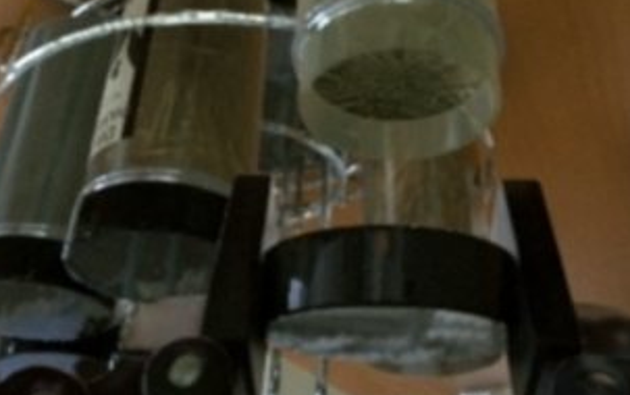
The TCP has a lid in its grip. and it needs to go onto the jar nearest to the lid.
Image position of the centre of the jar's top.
(399, 108)
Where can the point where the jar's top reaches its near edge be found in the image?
(398, 43)
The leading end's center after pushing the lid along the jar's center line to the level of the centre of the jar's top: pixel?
(384, 116)
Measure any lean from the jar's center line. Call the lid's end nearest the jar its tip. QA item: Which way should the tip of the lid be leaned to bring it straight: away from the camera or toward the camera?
The tip should be leaned 6° away from the camera.
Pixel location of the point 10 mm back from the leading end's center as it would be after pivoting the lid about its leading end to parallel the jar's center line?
(388, 323)
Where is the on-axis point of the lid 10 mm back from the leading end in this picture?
(387, 325)
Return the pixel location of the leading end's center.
(387, 268)
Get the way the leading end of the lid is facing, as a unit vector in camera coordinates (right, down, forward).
[0.03, -0.87, 0.49]
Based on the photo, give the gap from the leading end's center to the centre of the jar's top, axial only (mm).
32.5
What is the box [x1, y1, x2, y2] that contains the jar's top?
[297, 43, 502, 161]
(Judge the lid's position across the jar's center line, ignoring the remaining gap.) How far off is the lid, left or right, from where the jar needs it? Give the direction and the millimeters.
3.1 mm left
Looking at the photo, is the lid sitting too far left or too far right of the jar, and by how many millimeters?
Too far left, 3.1 mm
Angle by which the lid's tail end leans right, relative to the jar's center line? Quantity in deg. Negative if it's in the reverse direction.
-1
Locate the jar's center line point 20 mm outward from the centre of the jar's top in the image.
(402, 198)
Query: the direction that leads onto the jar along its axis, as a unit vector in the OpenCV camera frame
[0.01, -0.82, 0.58]
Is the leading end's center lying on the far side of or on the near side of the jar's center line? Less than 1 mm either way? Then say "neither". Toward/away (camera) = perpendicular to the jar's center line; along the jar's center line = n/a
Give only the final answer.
Far side
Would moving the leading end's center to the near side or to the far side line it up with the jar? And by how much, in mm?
2.5 mm to the near side
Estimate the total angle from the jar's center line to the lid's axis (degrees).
6
